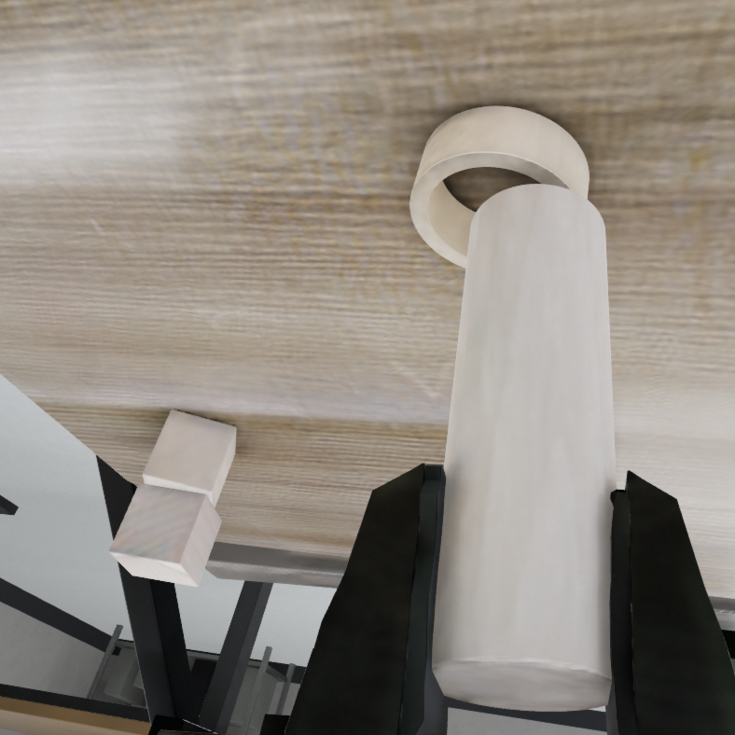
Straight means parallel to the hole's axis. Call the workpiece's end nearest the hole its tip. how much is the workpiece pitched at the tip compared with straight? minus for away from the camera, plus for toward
-2°
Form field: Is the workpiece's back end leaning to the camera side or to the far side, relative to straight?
The back end leans 2° to the camera side.
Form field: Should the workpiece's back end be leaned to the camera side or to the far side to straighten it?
The back end should be leaned 2° to the far side.
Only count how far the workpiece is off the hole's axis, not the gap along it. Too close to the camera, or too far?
Too close.
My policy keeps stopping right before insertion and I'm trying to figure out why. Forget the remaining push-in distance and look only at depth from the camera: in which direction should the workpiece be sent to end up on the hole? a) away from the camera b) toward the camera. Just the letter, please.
a
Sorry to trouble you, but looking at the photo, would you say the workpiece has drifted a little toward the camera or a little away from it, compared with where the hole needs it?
toward
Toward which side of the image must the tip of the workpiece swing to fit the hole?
Right
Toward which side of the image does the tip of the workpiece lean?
Left
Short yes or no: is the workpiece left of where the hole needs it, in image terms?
No
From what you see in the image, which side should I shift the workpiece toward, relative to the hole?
The left
